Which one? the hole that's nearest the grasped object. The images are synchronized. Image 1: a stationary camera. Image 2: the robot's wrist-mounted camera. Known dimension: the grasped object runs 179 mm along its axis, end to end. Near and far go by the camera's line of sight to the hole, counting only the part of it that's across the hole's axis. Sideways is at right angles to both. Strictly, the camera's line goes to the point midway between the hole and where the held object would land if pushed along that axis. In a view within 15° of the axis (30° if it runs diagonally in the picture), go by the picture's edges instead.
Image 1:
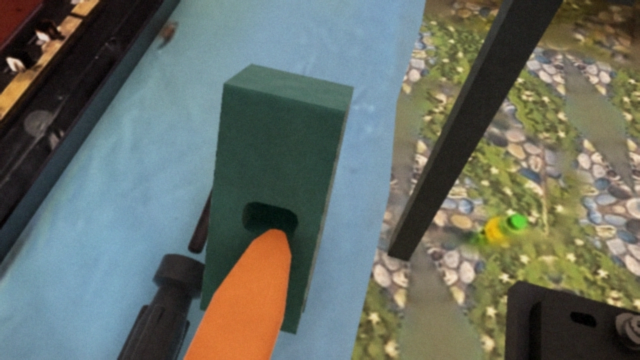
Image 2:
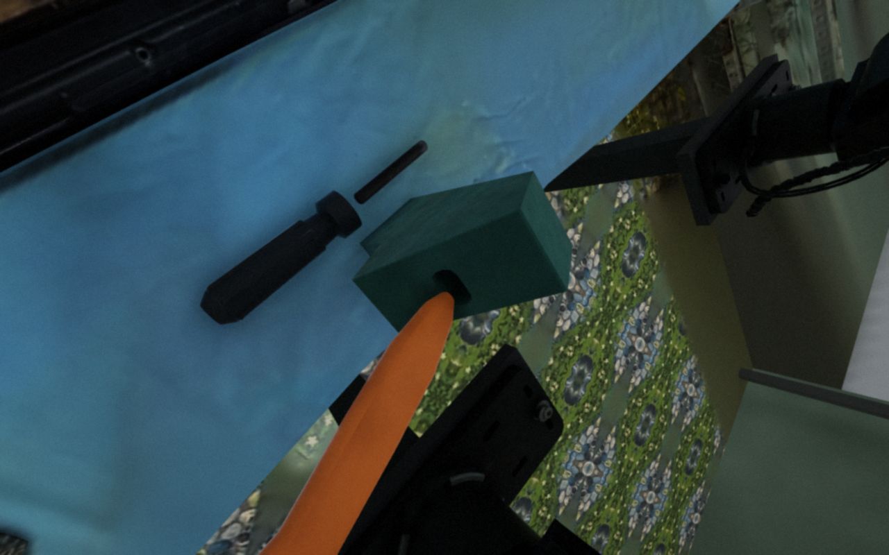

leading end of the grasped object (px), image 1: (276, 236)
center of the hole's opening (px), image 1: (269, 221)
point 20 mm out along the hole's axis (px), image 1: (250, 260)
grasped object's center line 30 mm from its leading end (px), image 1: (246, 313)
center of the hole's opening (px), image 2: (451, 288)
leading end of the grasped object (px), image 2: (446, 297)
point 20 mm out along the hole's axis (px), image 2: (432, 328)
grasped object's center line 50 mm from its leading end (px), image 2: (376, 422)
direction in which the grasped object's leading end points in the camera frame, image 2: [0.39, -0.64, 0.66]
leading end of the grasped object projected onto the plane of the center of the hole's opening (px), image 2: (447, 296)
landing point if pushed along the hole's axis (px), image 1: (277, 235)
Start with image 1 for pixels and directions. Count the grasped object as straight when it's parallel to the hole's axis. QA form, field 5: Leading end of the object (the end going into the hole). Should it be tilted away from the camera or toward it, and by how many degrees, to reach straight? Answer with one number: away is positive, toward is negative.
5°
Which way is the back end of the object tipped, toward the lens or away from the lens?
Away from the lens
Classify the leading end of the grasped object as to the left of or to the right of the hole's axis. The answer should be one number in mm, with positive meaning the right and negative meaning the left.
3.6
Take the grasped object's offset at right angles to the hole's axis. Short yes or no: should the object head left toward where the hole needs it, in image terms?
Yes
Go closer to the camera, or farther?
Closer.
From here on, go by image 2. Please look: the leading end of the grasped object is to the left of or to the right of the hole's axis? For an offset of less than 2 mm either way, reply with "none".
none
